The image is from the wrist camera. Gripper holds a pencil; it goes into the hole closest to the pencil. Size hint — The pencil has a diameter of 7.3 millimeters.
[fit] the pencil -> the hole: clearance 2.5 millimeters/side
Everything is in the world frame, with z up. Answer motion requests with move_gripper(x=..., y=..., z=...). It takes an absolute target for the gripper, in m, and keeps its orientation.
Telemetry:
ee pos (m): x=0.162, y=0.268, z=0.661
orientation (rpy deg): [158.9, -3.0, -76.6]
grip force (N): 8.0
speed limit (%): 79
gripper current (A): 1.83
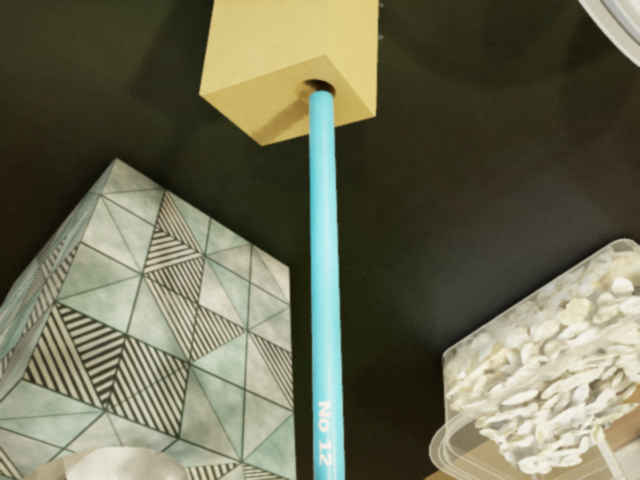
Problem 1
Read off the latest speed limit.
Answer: 79%
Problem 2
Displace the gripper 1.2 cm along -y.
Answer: move_gripper(x=0.162, y=0.256, z=0.661)
